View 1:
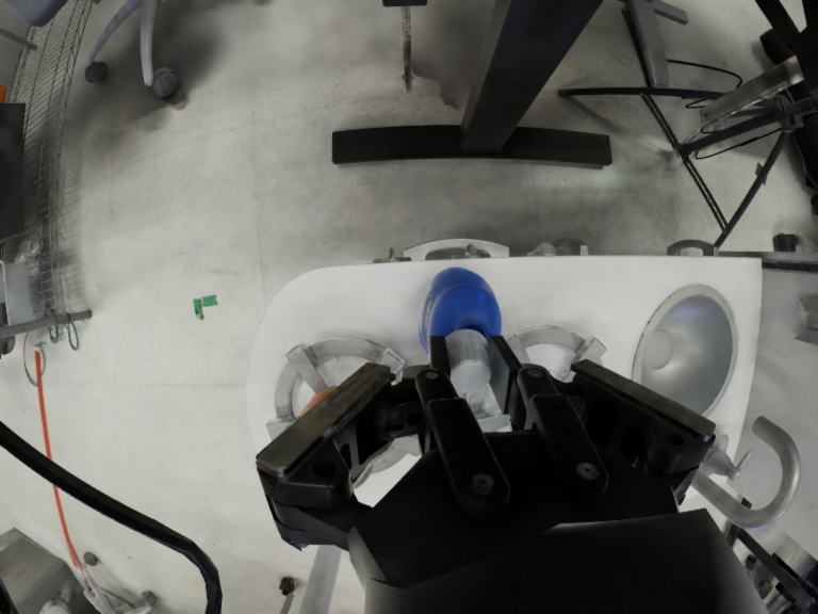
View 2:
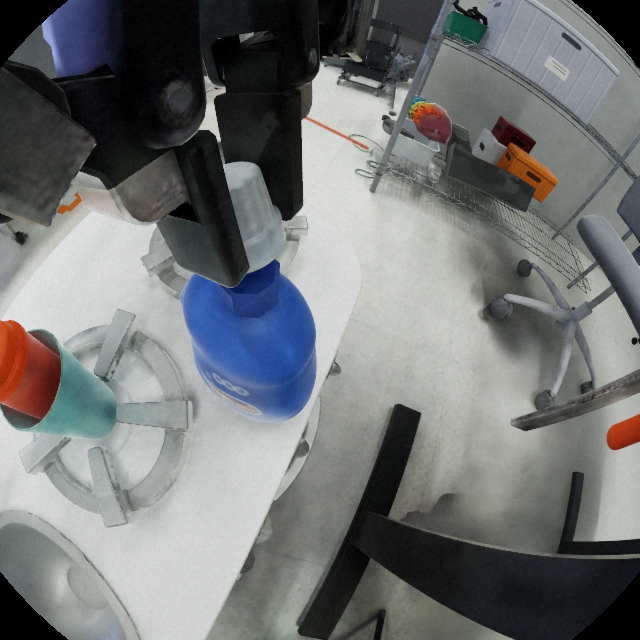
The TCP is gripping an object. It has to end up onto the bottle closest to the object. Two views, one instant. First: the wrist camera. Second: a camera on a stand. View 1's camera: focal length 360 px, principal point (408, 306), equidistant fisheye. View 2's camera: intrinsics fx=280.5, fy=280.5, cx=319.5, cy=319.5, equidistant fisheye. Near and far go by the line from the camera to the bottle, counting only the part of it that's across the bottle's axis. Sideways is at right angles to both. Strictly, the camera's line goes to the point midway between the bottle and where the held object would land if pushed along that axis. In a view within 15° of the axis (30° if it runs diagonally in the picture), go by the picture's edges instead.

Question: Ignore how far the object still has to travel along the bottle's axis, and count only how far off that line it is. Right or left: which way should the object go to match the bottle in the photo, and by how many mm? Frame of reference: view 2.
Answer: Right, 0.8 mm

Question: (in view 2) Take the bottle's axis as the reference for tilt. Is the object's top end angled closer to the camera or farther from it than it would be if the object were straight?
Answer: It's angled farther from the camera.

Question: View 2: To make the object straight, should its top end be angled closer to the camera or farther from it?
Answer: It should be angled closer to the camera.

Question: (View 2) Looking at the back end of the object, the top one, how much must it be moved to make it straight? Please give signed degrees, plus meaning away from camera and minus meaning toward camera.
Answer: -9°

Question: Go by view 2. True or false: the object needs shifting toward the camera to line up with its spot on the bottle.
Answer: True

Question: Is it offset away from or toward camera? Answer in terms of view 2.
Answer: Away

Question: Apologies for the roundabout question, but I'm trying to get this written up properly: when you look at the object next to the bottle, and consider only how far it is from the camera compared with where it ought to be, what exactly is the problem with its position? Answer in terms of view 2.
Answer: It's too far from the camera

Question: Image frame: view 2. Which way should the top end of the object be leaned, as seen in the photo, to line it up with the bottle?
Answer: Right

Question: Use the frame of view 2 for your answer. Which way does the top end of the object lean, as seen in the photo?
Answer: Left
